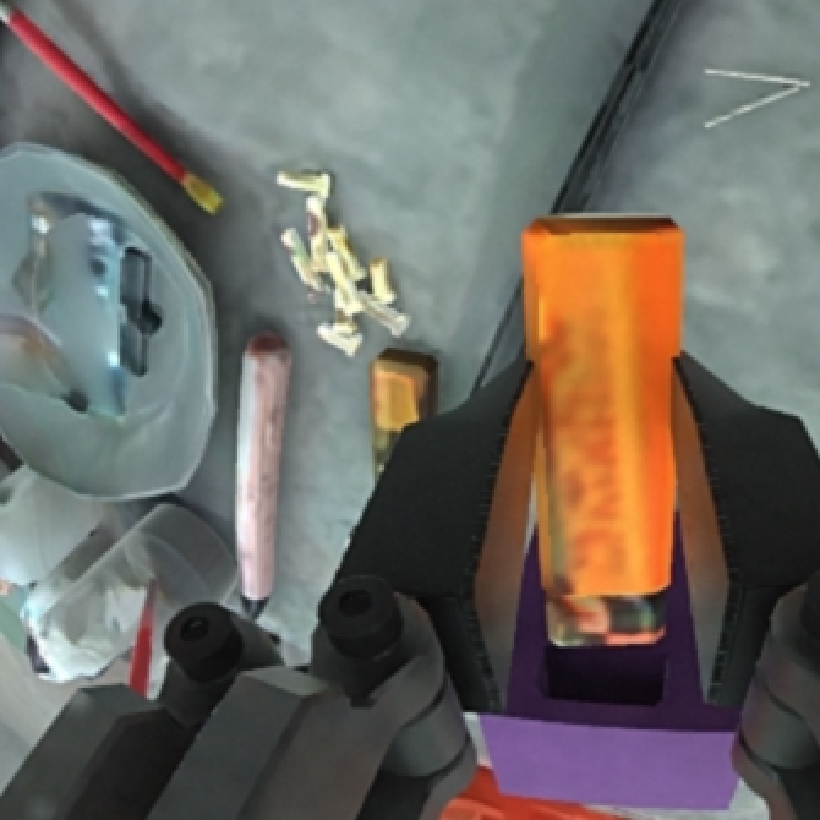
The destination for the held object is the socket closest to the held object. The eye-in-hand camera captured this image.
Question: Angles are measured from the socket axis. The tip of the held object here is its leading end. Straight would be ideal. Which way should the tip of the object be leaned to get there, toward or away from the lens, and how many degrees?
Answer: Away from the lens, 6°
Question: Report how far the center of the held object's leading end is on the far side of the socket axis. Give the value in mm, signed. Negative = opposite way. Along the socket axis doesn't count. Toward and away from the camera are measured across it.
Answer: 0
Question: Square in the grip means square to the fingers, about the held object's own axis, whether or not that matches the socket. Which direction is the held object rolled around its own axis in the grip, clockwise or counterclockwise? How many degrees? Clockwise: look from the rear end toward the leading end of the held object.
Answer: Counterclockwise, 2°
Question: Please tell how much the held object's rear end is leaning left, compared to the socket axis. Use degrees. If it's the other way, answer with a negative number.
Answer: 0
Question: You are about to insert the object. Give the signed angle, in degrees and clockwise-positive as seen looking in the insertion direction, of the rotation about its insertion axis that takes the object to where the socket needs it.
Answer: +8°
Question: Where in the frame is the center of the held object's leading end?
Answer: (605, 633)
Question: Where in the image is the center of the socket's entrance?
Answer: (602, 676)
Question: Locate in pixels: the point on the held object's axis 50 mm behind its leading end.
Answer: (604, 411)
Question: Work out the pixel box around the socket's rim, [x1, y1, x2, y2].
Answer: [536, 645, 667, 706]
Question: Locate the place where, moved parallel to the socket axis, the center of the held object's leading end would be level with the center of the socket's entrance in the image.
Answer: (605, 674)
